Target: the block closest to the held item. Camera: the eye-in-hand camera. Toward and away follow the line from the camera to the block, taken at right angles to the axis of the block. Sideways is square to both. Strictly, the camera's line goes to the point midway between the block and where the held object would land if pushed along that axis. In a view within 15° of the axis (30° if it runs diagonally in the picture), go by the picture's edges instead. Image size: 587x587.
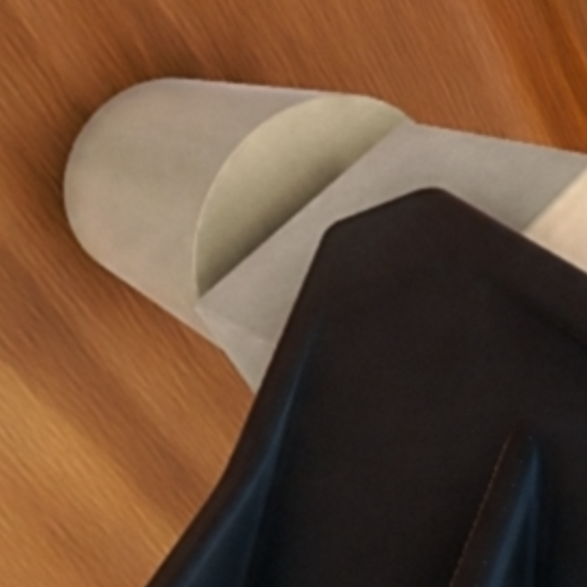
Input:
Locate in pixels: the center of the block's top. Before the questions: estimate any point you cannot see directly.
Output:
[332, 241]
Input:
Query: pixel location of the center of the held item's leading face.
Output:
[370, 317]
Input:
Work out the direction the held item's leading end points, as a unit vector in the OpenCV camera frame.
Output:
[-0.60, -0.13, 0.79]
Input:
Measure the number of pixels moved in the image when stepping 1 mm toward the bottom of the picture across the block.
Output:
9.5
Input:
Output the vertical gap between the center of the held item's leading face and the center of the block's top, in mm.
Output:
7 mm
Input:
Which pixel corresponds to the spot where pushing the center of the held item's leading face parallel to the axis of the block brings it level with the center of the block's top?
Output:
[333, 294]
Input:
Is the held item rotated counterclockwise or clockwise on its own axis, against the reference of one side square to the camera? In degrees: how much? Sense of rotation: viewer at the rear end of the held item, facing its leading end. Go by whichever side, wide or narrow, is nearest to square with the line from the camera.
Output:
clockwise, 28°
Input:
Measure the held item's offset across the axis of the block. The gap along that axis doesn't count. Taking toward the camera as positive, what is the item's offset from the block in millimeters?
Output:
-4 mm
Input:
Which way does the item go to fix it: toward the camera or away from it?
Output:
Toward the camera, 4 mm.
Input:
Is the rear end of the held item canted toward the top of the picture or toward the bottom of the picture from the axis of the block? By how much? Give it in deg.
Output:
up, 5°
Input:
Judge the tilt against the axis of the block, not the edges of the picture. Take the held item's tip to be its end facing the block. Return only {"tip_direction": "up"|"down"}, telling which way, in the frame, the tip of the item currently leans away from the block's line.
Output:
{"tip_direction": "down"}
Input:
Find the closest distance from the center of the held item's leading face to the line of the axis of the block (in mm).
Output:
6 mm
